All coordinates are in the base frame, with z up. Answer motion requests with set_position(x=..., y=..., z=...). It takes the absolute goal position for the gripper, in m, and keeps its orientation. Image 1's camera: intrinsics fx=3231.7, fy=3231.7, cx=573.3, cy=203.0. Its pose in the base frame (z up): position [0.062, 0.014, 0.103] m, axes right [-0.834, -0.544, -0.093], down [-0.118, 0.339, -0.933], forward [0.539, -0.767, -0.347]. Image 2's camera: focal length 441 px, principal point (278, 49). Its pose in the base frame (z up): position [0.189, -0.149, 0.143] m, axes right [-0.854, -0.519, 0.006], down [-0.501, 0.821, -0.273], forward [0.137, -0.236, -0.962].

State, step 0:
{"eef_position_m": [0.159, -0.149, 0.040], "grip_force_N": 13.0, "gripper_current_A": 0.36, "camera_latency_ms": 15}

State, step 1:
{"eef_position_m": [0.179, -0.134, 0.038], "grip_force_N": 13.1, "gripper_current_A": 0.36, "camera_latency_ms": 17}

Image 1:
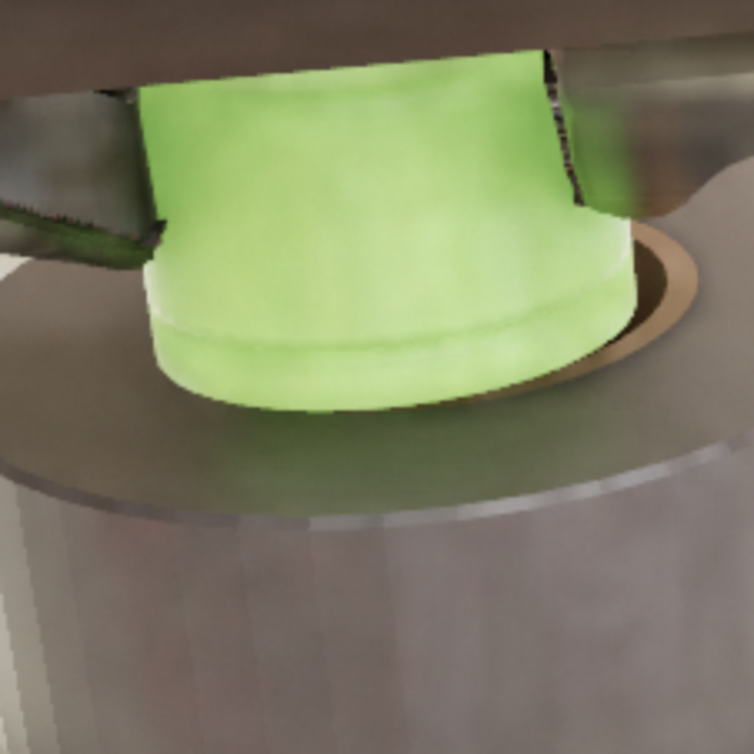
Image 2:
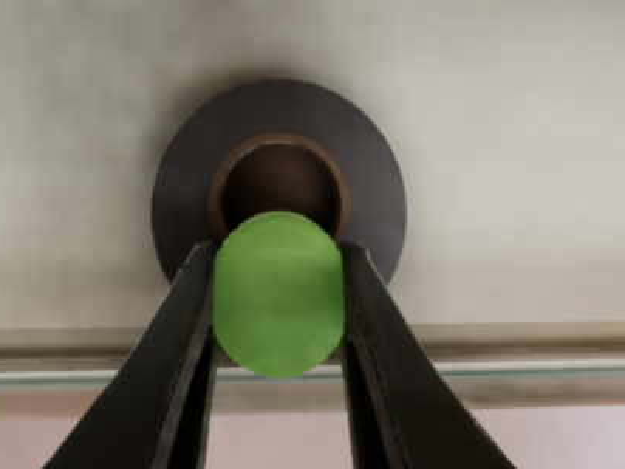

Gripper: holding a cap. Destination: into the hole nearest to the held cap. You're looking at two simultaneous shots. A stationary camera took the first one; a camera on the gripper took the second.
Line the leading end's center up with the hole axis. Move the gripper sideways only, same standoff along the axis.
set_position(x=0.187, y=-0.148, z=0.038)
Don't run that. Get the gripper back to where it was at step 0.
set_position(x=0.159, y=-0.149, z=0.040)
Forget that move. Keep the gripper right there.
set_position(x=0.179, y=-0.134, z=0.038)
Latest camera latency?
17 ms
